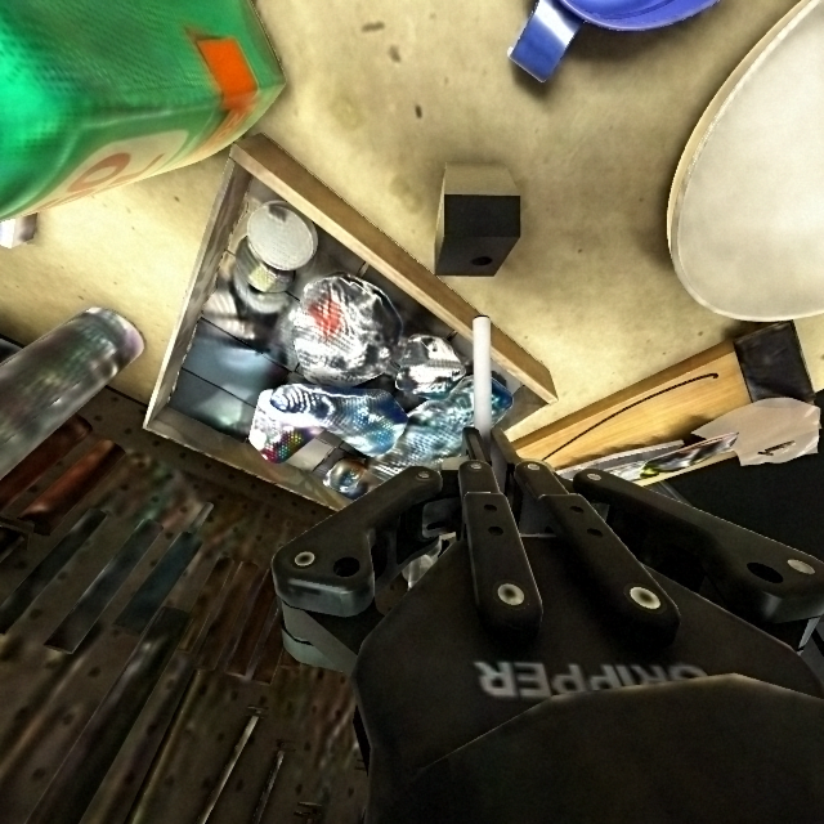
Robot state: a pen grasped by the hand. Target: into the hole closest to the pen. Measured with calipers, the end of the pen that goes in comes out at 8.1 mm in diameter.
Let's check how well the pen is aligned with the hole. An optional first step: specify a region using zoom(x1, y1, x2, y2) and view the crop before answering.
zoom(390, 230, 570, 410)
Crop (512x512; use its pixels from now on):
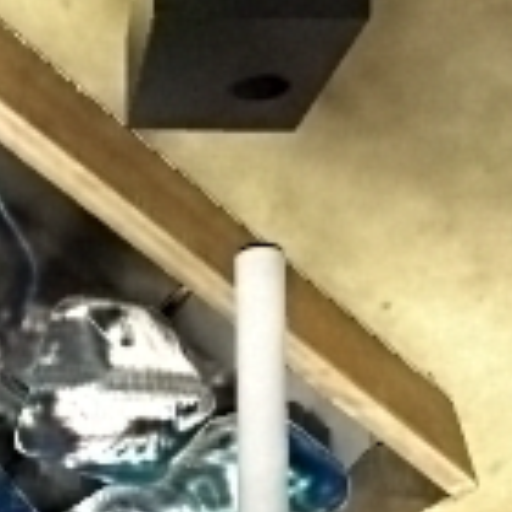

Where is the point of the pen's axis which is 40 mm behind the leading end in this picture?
(262, 486)

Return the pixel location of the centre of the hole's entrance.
(259, 88)

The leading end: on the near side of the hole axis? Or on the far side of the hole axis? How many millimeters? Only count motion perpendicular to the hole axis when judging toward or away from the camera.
near side, 2.0 mm

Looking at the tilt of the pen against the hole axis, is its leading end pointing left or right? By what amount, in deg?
left, 1°

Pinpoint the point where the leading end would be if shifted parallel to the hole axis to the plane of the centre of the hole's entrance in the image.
(259, 83)

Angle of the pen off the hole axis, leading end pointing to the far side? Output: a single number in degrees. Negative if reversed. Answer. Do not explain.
8

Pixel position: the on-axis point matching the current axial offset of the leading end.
(260, 253)

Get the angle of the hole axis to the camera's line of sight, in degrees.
67°

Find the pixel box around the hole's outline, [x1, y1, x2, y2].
[232, 76, 287, 100]

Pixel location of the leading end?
(259, 250)

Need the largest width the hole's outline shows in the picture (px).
56 px

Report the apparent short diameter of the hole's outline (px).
23 px
